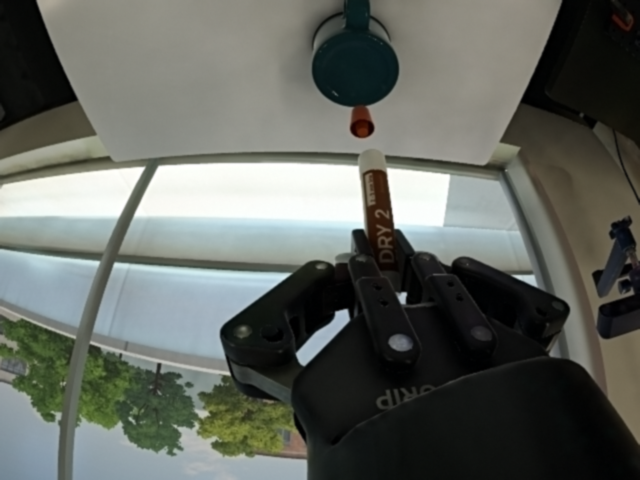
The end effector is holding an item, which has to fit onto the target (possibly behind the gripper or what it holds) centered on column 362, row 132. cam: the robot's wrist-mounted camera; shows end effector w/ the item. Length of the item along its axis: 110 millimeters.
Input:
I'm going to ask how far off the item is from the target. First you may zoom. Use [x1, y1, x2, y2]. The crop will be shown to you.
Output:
[300, 70, 420, 190]
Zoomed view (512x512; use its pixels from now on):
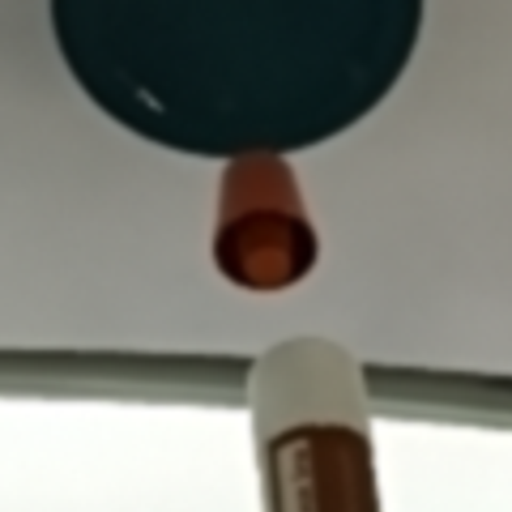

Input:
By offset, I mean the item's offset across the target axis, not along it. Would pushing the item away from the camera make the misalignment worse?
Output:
No

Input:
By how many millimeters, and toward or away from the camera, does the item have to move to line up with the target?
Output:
3.7 mm away from the camera.

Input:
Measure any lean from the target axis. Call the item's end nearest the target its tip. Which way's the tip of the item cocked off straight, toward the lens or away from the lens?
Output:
Toward

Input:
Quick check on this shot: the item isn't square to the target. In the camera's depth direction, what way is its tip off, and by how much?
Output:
Toward the camera, 8°
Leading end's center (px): (304, 373)
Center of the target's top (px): (267, 268)
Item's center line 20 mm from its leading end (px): (318, 477)
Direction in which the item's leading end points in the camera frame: [0.00, -0.91, 0.42]
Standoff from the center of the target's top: 33.3 mm
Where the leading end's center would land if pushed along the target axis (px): (287, 249)
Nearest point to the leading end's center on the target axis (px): (282, 393)
